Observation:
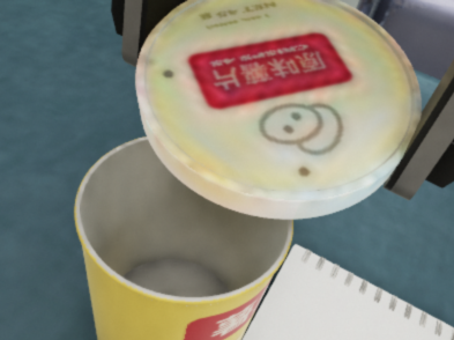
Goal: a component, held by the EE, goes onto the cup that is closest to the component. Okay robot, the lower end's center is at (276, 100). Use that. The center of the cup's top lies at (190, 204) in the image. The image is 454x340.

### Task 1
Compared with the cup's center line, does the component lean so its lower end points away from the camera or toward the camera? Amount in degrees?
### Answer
away, 13°
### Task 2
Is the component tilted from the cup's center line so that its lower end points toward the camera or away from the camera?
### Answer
away
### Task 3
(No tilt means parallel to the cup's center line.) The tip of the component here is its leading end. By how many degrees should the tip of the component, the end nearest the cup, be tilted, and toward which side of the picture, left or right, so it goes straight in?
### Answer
5° to the left
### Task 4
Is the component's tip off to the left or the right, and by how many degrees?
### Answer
The right, 5°
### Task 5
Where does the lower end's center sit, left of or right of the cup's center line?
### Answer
right
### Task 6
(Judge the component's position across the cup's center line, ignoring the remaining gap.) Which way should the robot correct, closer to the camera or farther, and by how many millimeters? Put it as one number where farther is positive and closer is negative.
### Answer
-12 mm
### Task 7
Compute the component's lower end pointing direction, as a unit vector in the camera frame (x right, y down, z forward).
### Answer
[-0.09, 0.44, 0.89]
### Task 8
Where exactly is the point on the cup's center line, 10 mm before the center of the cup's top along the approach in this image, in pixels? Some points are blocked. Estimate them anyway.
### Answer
(193, 182)
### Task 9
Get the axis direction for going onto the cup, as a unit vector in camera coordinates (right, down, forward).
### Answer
[-0.20, 0.61, 0.77]
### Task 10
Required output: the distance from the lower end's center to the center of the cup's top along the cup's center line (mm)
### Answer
36 mm
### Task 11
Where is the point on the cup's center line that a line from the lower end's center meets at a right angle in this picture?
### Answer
(205, 110)
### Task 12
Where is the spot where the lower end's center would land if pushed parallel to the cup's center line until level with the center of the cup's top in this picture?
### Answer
(247, 190)
